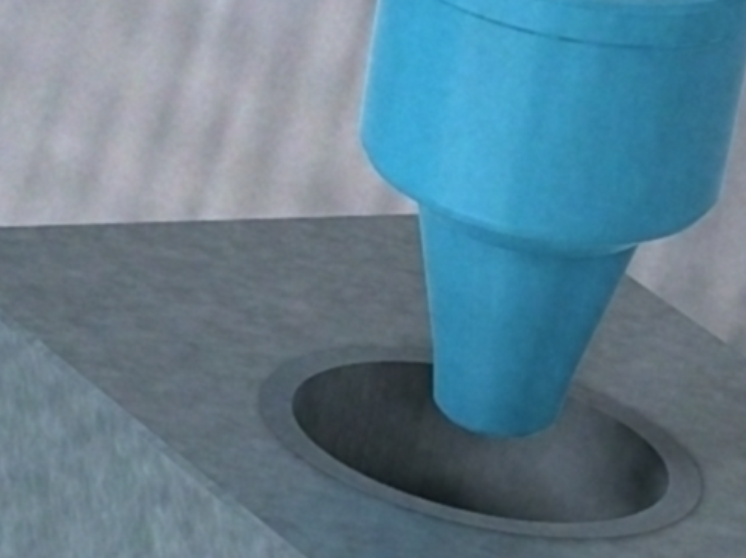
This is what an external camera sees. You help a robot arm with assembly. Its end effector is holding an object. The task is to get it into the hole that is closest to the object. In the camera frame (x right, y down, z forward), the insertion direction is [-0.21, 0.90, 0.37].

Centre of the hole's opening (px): [481, 439]
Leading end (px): [494, 414]
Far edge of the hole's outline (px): [496, 373]
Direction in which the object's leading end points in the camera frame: [-0.16, 0.89, 0.43]
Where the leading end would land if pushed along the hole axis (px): [489, 434]
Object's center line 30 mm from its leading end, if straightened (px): [564, 111]
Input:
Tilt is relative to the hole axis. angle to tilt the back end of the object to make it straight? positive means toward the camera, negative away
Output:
-3.7°
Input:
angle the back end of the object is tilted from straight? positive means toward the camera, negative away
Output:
+3.7°
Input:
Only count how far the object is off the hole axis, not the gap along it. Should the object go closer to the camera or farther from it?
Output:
Closer
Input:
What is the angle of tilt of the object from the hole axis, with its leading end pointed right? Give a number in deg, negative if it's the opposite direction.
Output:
2.6
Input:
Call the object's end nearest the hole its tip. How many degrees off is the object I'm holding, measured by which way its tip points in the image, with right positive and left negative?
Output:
2.6°
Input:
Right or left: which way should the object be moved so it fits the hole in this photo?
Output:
left
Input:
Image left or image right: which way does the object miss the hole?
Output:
Image right
